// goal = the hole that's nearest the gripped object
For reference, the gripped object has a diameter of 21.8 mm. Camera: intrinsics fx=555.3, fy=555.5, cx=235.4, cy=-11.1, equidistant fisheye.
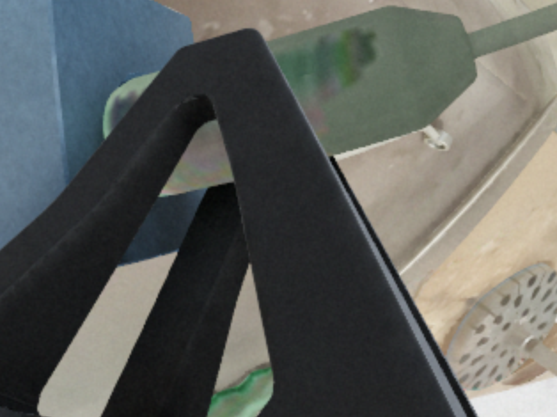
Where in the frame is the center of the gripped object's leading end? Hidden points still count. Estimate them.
(134, 140)
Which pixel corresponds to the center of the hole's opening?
(152, 133)
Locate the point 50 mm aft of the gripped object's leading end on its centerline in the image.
(410, 65)
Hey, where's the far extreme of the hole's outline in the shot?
(181, 127)
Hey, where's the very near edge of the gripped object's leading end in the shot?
(103, 147)
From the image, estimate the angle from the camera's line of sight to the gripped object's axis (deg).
58 degrees
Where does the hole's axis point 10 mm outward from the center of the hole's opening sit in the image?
(196, 123)
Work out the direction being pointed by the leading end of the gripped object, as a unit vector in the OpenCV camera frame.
[-0.90, 0.31, 0.30]
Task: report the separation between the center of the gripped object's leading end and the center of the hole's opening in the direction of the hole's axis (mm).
1.7 mm
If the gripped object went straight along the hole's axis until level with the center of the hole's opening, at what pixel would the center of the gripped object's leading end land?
(127, 142)
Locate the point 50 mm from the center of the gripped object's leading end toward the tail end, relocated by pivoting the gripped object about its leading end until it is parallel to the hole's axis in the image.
(410, 67)
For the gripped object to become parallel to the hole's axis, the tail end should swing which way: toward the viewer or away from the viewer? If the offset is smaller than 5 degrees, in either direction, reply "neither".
neither
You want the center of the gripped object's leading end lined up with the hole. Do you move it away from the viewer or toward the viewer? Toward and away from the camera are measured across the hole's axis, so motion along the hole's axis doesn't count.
Away
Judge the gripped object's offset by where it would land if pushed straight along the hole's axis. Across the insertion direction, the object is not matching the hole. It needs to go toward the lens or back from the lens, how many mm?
Back from the lens, 9.3 mm.
